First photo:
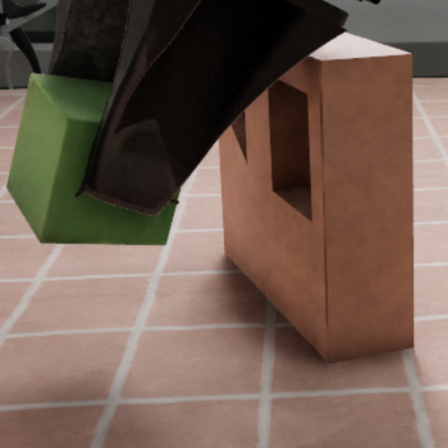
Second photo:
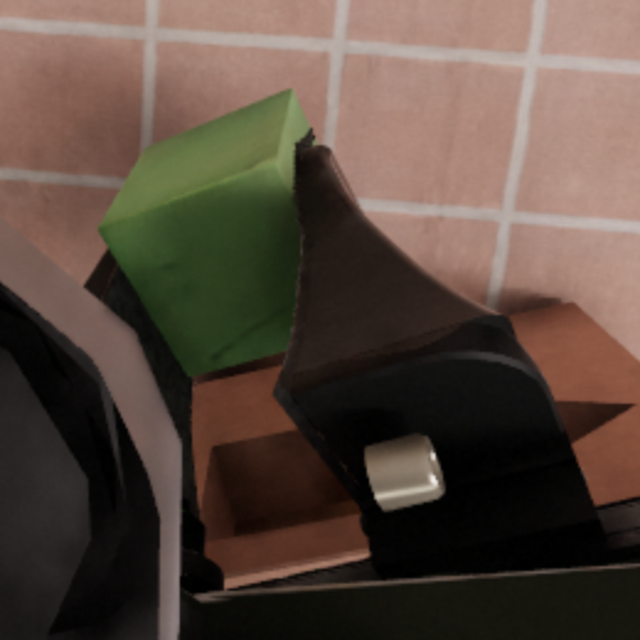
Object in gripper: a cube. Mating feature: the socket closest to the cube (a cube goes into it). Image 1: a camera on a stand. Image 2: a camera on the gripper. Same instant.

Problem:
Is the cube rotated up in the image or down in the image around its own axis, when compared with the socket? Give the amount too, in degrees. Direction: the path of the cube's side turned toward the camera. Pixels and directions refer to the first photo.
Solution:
down, 11°

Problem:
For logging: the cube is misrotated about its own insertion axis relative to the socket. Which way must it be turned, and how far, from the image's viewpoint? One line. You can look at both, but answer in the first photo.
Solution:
counterclockwise 11 degrees

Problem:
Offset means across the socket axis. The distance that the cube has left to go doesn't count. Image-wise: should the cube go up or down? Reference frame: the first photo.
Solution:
Up

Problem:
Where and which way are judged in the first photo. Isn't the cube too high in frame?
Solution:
No

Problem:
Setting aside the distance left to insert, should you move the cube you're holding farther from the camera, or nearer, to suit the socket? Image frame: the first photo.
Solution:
Nearer

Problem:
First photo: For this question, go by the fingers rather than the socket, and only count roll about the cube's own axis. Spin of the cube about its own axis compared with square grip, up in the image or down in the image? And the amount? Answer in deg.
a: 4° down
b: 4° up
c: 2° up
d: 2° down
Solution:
a

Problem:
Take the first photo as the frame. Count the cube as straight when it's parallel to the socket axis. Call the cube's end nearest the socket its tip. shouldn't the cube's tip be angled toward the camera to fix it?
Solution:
yes

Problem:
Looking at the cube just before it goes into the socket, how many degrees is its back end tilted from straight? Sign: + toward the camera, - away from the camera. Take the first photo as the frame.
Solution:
+14°
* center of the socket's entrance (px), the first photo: (288, 145)
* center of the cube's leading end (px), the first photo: (158, 164)
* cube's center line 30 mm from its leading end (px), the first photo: (52, 154)
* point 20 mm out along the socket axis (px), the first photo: (220, 152)
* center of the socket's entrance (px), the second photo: (285, 474)
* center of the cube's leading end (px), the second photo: (277, 301)
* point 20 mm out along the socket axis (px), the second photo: (260, 387)
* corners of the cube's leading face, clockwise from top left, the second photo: (217, 278), (360, 231), (357, 333), (185, 380)
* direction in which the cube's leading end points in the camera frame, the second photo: [0.44, 0.80, 0.41]
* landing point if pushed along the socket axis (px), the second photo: (320, 458)
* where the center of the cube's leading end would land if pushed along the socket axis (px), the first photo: (281, 151)
